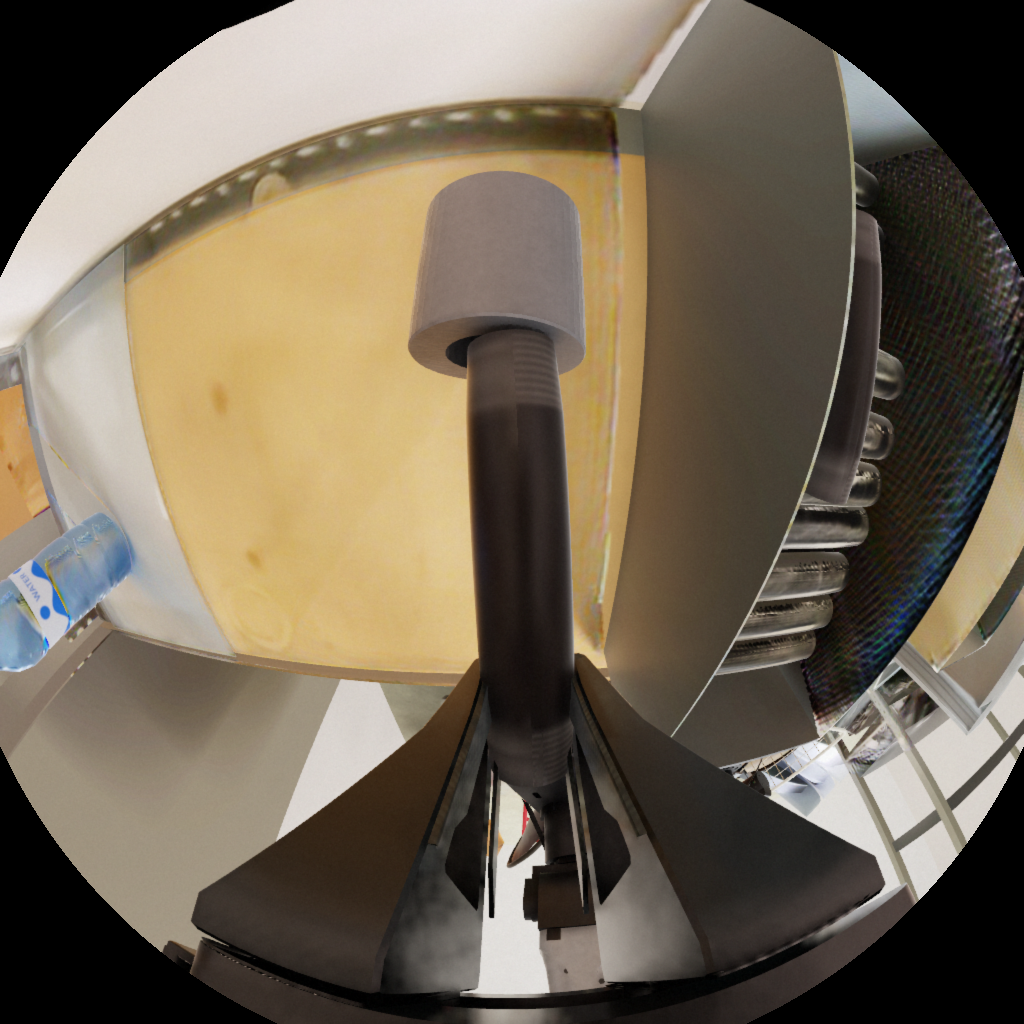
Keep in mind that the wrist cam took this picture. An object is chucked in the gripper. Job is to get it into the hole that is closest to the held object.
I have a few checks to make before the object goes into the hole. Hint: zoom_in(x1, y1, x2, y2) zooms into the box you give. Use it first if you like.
zoom_in(230, 250, 760, 780)
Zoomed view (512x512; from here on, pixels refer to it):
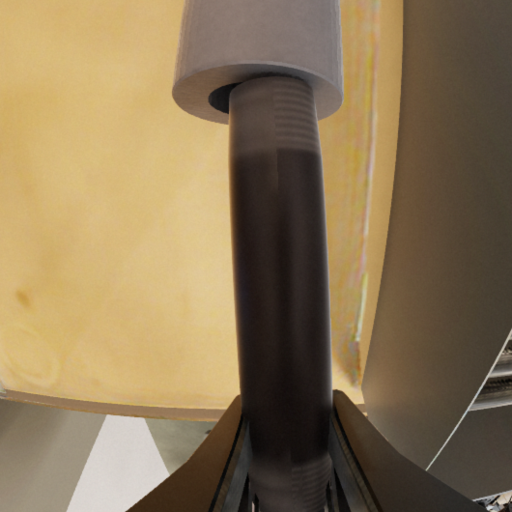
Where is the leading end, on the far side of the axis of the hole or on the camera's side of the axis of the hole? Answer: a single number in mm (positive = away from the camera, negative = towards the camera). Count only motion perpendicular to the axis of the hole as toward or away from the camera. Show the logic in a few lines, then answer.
Leading end at (271, 95), hole at (257, 102)
Gap along the axis ≈ 1.6 mm
Pushed straight in, it lands at (271, 89)
Its miss has a component of 13.1 px towards the camera
Scale that way ≈ 1.57 px/mm
Offset = 13.1 / 1.57 = 8.3 mm
So: -8.3
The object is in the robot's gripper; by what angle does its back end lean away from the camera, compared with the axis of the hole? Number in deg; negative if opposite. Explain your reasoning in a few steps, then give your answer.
If it were straight, the object would be seen about 67° from end-on
It's seen about 65° from end-on
Its back end leans 67 - 65 = 2° towards the camera, so its leading end points away from the camera
So: -2
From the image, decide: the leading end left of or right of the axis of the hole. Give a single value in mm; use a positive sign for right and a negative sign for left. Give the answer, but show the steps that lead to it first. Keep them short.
Leading end at (271, 95), hole at (257, 102)
Gap along the axis ≈ 1.6 mm
Pushed straight in, it lands at (271, 89)
Its miss has a component of 13.7 px right
Scale that way ≈ 4.14 px/mm
Offset = 13.7 / 4.14 = 3.3 mm
So: 3.3
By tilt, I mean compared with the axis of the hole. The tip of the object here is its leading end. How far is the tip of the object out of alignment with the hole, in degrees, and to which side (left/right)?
4 degrees, left
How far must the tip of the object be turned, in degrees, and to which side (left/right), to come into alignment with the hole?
4 degrees, right
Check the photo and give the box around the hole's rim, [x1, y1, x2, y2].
[208, 81, 307, 118]
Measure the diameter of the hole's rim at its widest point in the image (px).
99
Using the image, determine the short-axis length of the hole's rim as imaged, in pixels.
36
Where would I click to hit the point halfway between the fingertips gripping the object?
(286, 413)
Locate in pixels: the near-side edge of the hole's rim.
(257, 81)
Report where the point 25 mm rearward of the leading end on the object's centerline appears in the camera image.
(277, 201)
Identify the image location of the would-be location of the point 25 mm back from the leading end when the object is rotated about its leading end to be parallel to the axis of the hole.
(268, 201)
